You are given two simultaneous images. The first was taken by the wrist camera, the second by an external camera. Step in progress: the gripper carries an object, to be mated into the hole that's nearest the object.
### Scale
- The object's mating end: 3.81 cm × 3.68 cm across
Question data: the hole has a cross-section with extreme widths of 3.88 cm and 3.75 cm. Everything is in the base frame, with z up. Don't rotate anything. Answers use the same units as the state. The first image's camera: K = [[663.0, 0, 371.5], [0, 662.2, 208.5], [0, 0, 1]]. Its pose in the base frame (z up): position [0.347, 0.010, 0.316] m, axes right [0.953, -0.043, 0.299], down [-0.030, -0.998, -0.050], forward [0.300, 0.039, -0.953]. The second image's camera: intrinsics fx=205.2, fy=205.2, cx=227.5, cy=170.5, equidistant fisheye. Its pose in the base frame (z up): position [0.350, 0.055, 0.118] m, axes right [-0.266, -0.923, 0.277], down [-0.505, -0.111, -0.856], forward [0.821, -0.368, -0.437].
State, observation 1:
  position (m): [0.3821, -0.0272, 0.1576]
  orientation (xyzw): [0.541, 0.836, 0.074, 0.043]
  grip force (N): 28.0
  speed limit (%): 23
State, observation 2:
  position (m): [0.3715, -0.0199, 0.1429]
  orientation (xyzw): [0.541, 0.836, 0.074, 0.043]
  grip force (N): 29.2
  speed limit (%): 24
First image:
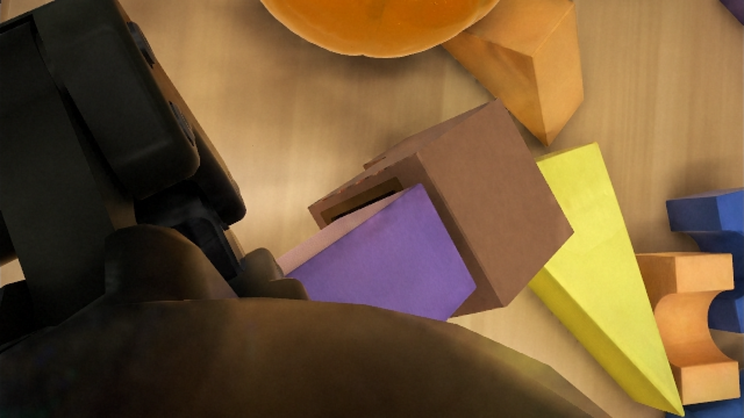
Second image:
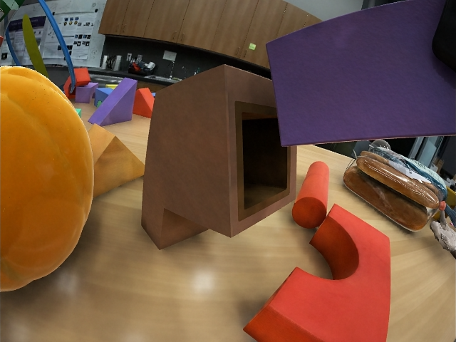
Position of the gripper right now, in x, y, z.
[0.3715, -0.0199, 0.1429]
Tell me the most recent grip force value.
29.2 N
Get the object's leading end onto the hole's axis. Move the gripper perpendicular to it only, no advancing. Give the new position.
[0.3632, -0.0262, 0.1202]
